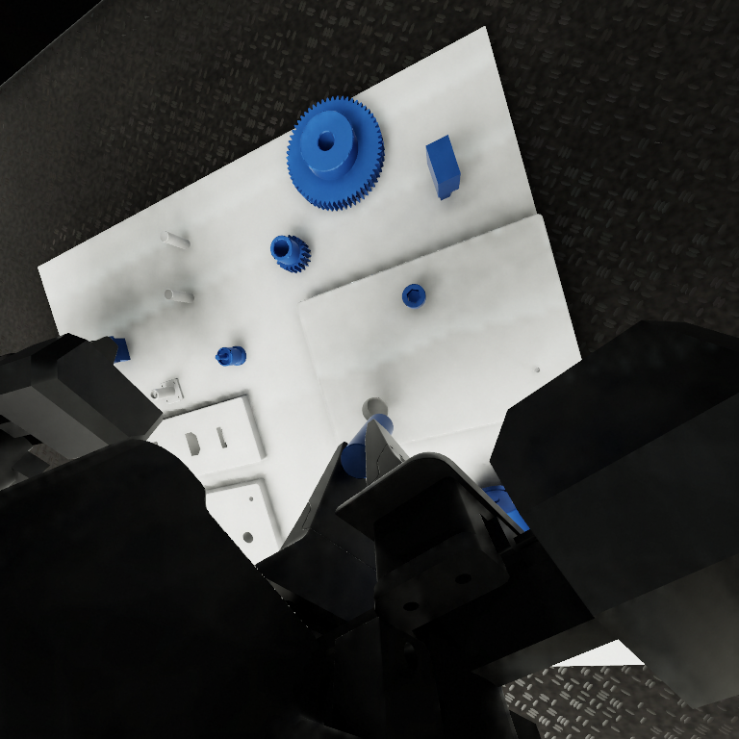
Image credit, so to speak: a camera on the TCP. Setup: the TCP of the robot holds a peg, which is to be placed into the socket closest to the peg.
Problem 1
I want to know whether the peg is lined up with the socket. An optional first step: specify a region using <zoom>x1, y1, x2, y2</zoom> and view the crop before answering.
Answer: <zoom>330, 370, 430, 470</zoom>
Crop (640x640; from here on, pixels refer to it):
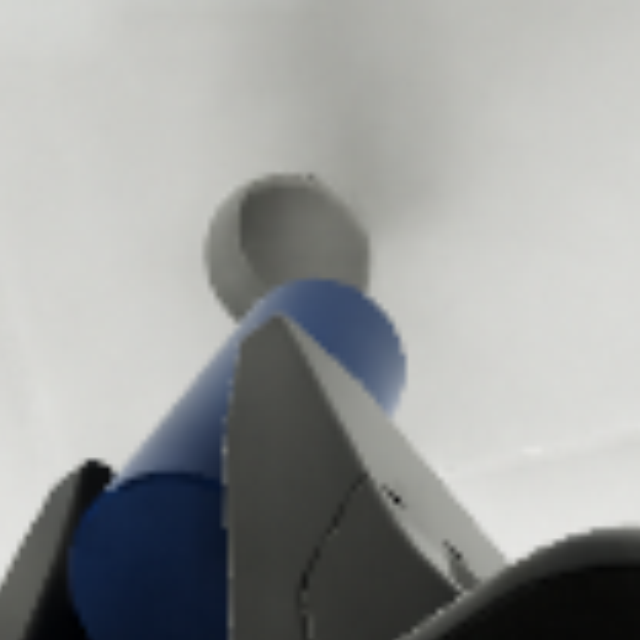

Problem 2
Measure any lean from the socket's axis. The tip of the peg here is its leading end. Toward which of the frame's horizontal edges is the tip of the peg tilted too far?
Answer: Toward the top edge

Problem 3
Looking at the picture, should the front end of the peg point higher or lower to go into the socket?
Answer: lower

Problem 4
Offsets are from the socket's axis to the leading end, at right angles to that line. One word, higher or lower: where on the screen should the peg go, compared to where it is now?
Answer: higher
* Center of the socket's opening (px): (287, 258)
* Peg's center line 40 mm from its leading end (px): (212, 535)
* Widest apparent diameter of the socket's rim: 172 px
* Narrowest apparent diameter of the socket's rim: 161 px
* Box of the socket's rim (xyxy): [205, 174, 370, 341]
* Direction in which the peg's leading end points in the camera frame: [0.23, -0.12, 0.97]
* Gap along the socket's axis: 14 mm
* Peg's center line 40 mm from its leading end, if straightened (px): (210, 520)
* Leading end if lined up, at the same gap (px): (254, 292)
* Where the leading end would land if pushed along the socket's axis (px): (348, 323)
